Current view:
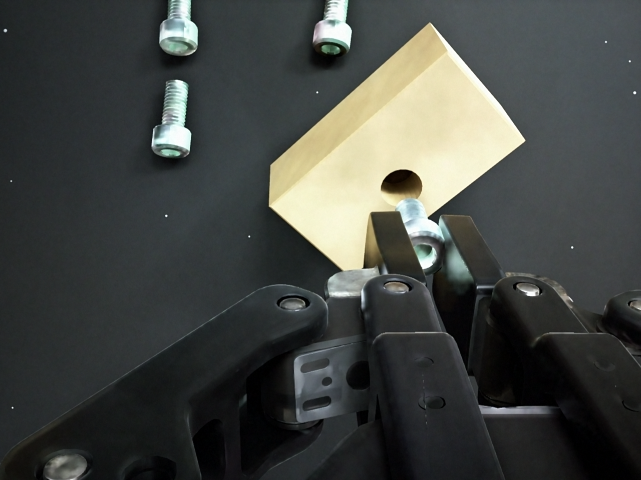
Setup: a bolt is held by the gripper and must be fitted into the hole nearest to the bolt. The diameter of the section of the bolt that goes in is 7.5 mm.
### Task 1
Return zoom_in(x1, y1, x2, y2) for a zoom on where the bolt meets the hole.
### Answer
zoom_in(290, 120, 460, 290)
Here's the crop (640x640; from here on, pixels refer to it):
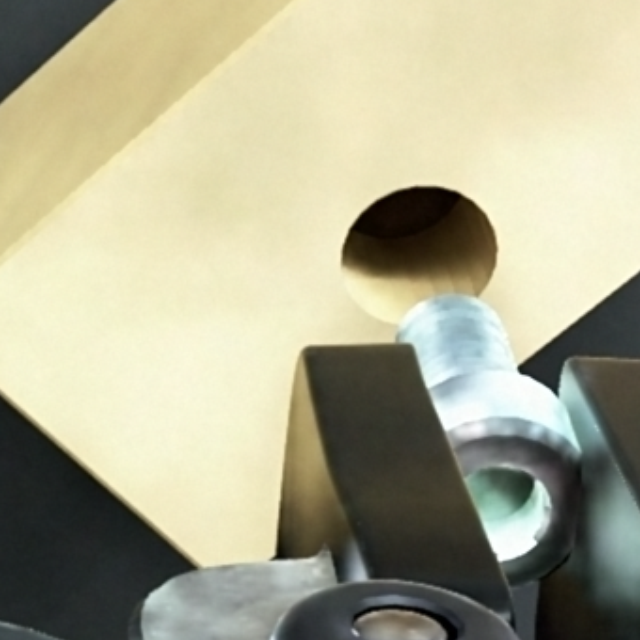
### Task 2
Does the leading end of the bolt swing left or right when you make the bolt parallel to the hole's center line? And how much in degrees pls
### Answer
0°
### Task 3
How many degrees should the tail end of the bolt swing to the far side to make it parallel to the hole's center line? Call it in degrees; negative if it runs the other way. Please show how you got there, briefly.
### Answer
If it were straight, the bolt would be seen about 31° from end-on
It's seen about 26° from end-on
Its tail end leans 31 - 26 = 5° to the near side, so its leading end points to the far side
=> +5
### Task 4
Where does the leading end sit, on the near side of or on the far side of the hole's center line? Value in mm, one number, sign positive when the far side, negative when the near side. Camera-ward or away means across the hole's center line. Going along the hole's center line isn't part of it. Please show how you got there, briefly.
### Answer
Leading end at (449, 344), hole at (419, 256)
Gap along the axis ≈ 9.6 mm
Pushed straight in, it lands at (429, 278)
Its miss has a component of 23.8 px to the far side
Scale that way ≈ 12.27 px/mm
Offset = 23.8 / 12.27 = 1.9 mm
=> +1.9
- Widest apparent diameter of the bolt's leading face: 112 px
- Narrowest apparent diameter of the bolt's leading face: 99 px
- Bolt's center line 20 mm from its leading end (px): (488, 482)
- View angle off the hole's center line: 29°
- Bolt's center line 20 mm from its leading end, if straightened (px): (497, 503)
